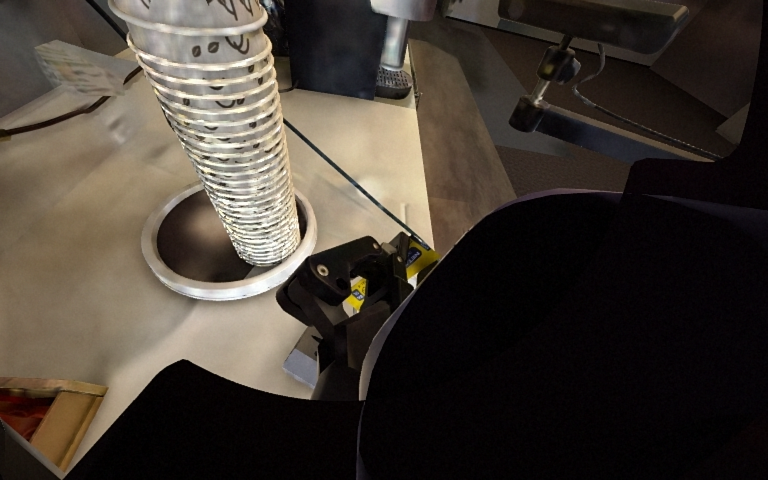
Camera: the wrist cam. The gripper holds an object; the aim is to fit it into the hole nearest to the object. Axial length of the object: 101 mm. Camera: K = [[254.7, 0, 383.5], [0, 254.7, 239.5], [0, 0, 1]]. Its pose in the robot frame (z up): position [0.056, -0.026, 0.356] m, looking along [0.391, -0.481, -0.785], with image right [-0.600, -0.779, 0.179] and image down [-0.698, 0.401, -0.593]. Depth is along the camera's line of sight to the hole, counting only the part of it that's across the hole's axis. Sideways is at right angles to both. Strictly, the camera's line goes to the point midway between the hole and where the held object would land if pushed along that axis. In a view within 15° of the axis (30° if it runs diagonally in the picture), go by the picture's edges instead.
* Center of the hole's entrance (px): (322, 342)
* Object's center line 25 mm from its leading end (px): (367, 292)
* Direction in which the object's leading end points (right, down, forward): [-0.65, 0.59, 0.48]
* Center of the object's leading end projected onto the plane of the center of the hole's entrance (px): (321, 343)
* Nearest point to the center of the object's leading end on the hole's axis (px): (353, 304)
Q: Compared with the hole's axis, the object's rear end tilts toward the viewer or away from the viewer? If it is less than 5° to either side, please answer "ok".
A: ok
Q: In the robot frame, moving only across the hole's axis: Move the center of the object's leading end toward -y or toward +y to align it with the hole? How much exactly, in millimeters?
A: 1.7 mm -y
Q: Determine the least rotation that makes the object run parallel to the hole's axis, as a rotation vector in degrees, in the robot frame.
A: [-2, 8, 5]
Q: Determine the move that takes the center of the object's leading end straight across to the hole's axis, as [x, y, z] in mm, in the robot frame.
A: [-0.1, -1.7, -1.0]
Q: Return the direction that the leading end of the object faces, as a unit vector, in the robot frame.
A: [0.16, 0.51, -0.84]
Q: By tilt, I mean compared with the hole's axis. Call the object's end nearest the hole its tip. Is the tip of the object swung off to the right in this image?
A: No.
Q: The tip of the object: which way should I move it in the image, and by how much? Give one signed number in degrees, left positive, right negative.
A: -9°
